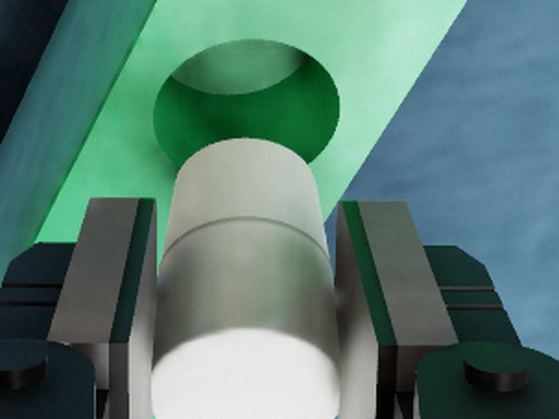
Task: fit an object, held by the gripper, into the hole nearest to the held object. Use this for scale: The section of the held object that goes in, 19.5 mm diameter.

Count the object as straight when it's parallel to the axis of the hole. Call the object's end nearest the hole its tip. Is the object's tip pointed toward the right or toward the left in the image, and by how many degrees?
Toward the right, 5°

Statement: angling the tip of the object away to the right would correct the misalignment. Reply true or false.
false

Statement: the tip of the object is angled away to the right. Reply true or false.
true

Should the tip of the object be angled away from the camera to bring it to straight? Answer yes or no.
yes

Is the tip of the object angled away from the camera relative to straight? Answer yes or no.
no

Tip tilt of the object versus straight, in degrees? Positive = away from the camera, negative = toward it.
-2°

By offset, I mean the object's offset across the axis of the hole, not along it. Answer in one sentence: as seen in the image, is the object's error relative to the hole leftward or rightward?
Its error is leftward.

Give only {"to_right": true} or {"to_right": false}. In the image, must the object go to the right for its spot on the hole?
{"to_right": true}

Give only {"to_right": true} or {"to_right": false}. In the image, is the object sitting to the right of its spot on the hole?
{"to_right": false}

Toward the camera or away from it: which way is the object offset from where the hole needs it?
Away
